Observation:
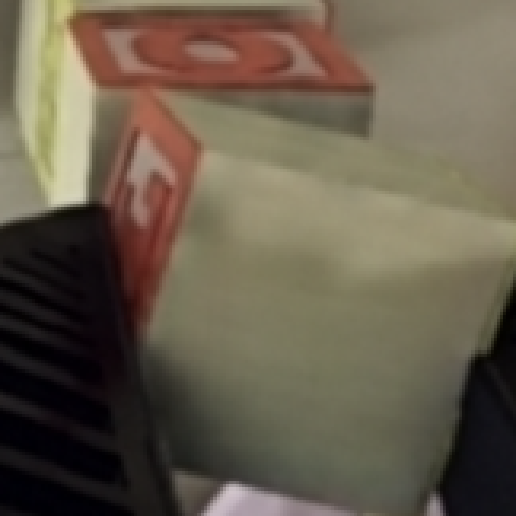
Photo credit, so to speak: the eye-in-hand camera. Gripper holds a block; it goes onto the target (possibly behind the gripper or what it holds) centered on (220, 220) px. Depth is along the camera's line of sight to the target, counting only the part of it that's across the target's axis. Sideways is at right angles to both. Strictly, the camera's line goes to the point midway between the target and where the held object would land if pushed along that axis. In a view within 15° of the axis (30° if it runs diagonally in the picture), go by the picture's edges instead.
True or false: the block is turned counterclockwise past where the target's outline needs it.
False
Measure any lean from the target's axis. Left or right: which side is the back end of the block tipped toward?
Right
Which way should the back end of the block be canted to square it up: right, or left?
It should be canted left.
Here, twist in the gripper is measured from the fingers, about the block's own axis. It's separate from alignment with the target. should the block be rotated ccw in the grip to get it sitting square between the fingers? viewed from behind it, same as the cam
yes
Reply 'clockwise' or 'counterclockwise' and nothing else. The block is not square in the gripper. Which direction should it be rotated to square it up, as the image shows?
counterclockwise
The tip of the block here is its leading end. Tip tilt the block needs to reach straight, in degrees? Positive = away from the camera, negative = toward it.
-4°
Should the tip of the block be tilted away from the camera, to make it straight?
No
